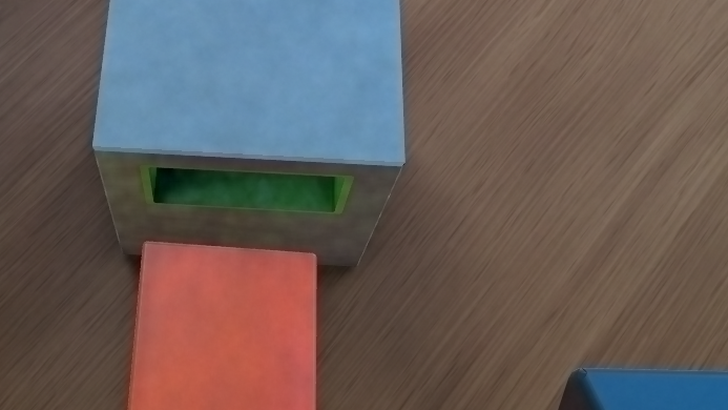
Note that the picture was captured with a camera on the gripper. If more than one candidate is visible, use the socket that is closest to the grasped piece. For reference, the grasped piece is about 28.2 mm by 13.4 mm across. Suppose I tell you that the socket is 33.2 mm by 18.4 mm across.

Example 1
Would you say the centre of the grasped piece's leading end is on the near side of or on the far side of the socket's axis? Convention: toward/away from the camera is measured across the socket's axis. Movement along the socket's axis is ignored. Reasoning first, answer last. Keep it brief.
Leading end at (227, 258), socket at (245, 190)
Gap along the axis ≈ 13.1 mm
Pushed straight in, it lands at (231, 183)
Its miss has a component of 6.0 px to the near side
Scale that way ≈ 1.97 px/mm
Offset = 6.0 / 1.97 = 3.0 mm
Answer: Near side
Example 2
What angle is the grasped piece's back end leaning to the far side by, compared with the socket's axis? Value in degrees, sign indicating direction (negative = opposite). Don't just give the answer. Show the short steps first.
If it were straight, the grasped piece would be seen about 74° from end-on
It's seen about 73° from end-on
Its back end leans 74 - 73 = 1° to the near side, so its leading end points to the far side
Answer: -1
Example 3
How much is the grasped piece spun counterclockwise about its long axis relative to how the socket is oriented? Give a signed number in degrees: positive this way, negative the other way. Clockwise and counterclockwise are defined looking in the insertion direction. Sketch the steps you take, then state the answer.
Across its leading end, its midline runs from (142, 252) to (311, 264)
Matched to the socket, that would run from (143, 254) to (311, 262)
So it's rolled about 4° clockwise
Answer: -4
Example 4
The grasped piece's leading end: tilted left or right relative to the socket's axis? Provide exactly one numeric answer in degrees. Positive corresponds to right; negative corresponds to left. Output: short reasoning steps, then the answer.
Leading end at (227, 258)
20 mm back along its center line: (221, 383)
If it were straight, that would be at (220, 383)
The difference has a component of 0.2 px right
At about 6.36 px/mm, that's 0.2 / 6.36 = 0.0 mm
Its back end leans asin(0.0 / 20) = 0° that way
Answer: 0
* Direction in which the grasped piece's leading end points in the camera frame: [0.05, -0.87, 0.49]
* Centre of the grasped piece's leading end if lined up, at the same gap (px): (242, 264)
